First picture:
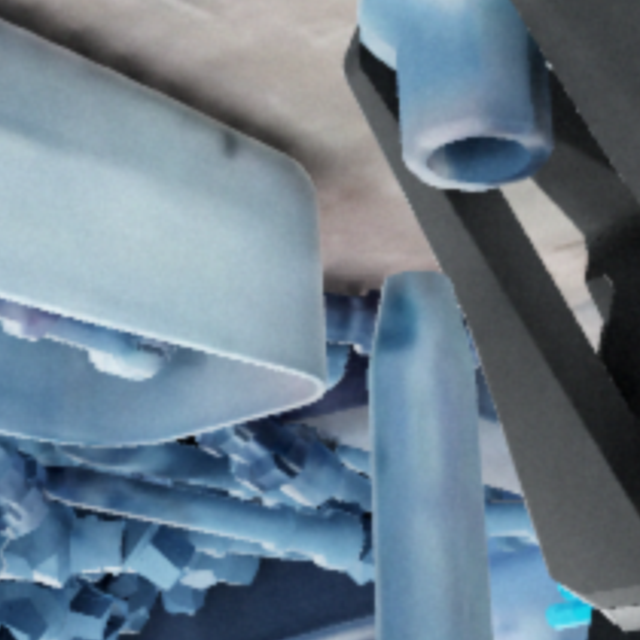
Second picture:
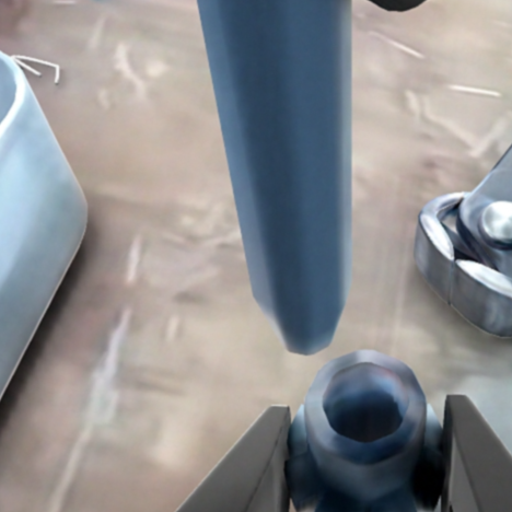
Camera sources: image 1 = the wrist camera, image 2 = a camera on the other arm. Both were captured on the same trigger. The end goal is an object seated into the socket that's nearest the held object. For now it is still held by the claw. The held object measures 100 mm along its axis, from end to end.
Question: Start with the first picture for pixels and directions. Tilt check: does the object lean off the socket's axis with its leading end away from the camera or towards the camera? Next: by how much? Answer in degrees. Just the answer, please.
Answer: Away, 0.6°

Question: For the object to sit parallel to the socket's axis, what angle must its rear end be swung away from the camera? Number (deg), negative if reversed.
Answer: 0.6

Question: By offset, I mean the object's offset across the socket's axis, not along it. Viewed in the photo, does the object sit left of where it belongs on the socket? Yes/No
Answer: Yes

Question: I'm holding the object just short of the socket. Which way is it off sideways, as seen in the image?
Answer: Left.

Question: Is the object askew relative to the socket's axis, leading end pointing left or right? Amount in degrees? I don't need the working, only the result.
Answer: Right, 0.3°

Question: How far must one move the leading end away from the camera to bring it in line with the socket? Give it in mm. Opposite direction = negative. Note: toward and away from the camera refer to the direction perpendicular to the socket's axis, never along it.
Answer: -3

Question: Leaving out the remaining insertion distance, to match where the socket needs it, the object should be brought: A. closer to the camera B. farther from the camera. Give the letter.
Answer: A
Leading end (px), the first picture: [416, 282]
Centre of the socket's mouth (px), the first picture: [479, 160]
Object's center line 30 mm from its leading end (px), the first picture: [432, 587]
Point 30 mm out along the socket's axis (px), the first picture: [501, 451]
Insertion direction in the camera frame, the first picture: [-0.07, -0.95, 0.31]
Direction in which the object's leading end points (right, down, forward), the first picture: [-0.06, -0.94, 0.32]
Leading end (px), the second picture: [306, 328]
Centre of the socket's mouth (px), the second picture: [365, 401]
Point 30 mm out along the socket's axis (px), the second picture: [366, 258]
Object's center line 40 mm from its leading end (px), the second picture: [278, 46]
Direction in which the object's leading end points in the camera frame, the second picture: [-0.02, 0.64, 0.77]
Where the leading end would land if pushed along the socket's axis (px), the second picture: [311, 377]
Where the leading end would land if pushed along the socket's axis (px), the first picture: [410, 175]
